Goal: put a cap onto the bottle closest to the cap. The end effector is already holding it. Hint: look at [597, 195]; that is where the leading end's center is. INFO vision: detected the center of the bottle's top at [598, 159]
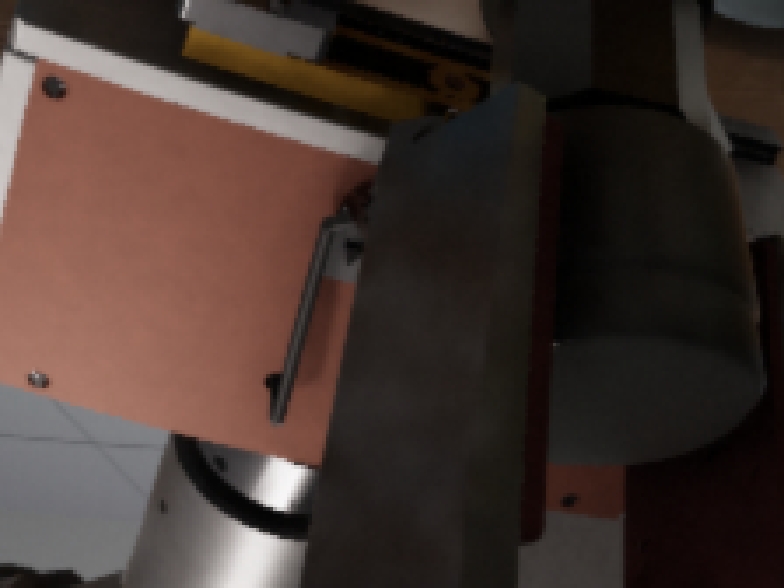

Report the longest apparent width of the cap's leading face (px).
279 px

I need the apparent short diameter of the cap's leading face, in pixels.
165 px

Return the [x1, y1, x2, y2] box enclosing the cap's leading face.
[457, 105, 736, 271]

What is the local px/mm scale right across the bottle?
8.8

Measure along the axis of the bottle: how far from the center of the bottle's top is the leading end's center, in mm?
5.3 mm

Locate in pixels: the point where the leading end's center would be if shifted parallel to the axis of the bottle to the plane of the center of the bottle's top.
[597, 158]

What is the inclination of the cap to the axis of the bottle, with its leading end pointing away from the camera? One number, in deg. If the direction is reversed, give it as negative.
1

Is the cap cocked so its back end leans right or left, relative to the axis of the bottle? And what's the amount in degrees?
Right, 3 degrees

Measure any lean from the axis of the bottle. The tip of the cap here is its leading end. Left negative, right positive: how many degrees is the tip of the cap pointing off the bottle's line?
-3°
